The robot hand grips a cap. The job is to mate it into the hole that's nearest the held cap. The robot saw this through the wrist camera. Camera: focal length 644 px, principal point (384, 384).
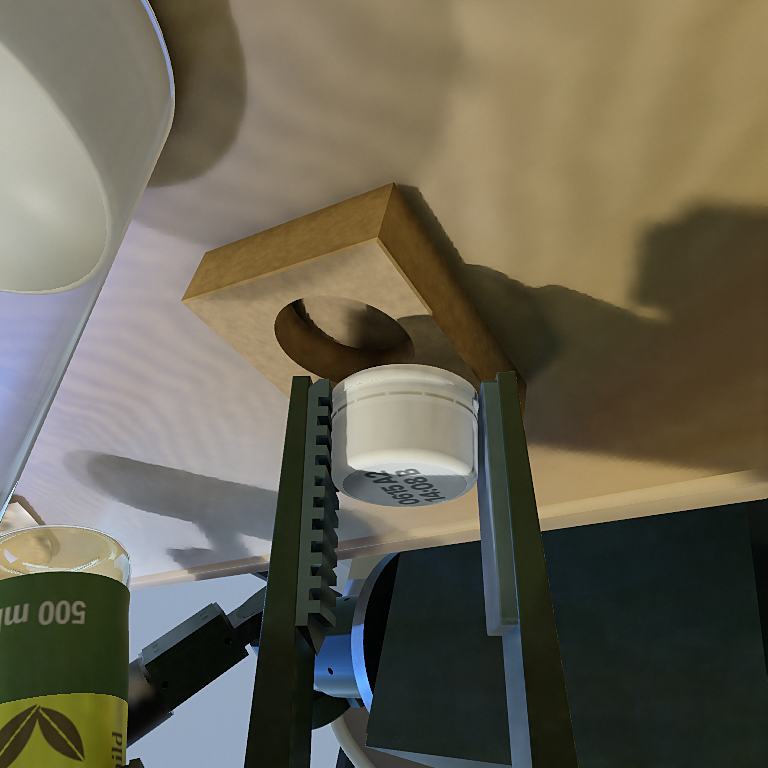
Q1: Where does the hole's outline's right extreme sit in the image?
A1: (414, 362)
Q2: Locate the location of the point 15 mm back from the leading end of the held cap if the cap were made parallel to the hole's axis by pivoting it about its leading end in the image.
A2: (390, 460)
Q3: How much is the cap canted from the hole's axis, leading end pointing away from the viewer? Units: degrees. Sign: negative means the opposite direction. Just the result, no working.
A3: -3.1
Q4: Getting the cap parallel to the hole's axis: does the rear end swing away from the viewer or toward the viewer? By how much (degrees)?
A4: toward, 3.1 degrees
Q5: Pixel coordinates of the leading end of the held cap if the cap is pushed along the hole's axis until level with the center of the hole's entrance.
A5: (413, 355)
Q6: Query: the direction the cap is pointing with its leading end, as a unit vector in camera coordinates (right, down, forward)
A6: [0.01, -0.87, 0.49]
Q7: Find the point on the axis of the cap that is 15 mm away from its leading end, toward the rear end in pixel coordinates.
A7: (404, 464)
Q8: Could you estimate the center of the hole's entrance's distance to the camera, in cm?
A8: 14.7 cm
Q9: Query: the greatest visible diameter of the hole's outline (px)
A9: 145 px
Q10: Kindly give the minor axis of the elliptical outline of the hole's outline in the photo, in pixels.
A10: 84 px
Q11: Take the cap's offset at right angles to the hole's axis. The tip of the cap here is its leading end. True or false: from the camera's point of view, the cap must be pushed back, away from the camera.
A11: True
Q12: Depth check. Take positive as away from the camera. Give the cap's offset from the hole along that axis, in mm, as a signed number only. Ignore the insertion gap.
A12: -3
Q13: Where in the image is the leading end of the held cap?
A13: (403, 399)
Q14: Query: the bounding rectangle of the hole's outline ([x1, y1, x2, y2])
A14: [274, 295, 415, 386]
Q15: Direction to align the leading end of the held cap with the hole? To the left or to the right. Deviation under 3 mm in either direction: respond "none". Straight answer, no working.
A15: left
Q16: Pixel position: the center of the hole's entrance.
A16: (344, 344)
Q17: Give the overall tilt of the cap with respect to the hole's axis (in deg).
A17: 11.9 degrees
